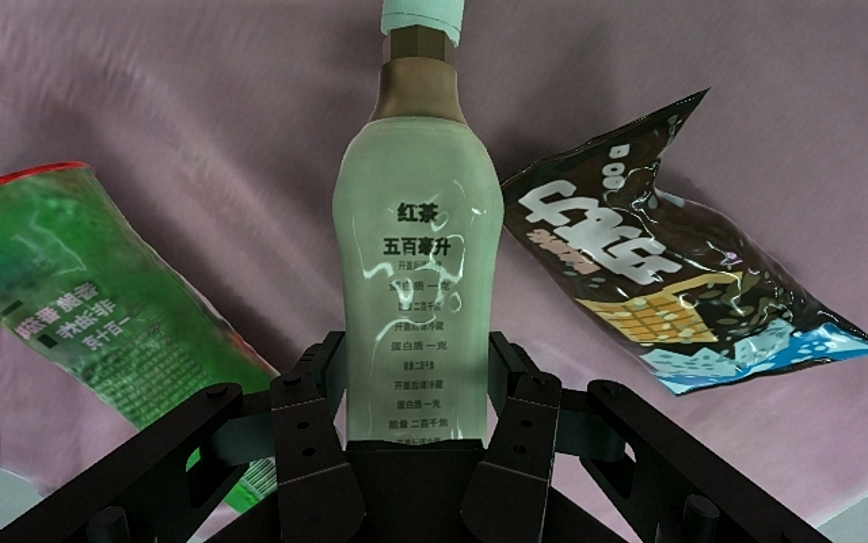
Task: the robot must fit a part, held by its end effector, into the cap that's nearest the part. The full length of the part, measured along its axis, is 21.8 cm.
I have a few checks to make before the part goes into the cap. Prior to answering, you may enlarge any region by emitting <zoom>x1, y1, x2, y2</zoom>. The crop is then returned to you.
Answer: <zoom>230, 0, 560, 330</zoom>
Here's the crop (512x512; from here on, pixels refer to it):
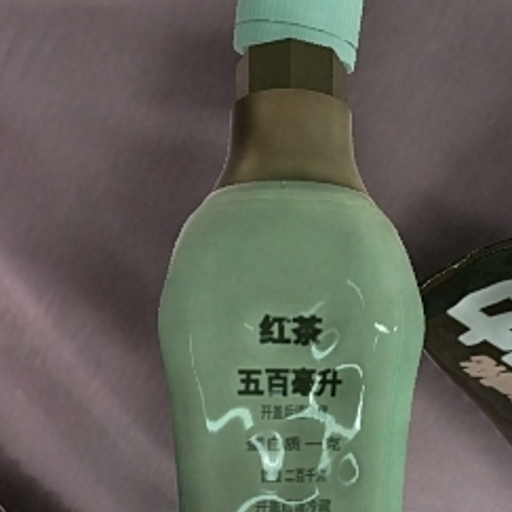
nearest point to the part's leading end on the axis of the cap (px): (291, 80)
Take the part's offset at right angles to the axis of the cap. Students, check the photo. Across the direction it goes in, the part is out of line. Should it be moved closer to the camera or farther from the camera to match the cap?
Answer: Farther
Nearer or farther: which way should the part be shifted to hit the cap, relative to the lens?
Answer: Farther
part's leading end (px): (291, 67)
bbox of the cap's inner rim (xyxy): [241, 43, 345, 73]
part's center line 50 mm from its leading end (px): (290, 286)
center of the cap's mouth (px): (293, 60)
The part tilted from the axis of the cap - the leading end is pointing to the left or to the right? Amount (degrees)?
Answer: left, 6.9°
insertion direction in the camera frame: [0.15, -0.92, -0.36]
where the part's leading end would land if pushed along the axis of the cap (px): (294, 44)
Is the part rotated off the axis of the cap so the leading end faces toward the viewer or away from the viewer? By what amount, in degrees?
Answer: away, 15.9°
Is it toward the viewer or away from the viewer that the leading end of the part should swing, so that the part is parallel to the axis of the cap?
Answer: toward
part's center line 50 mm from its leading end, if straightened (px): (265, 284)
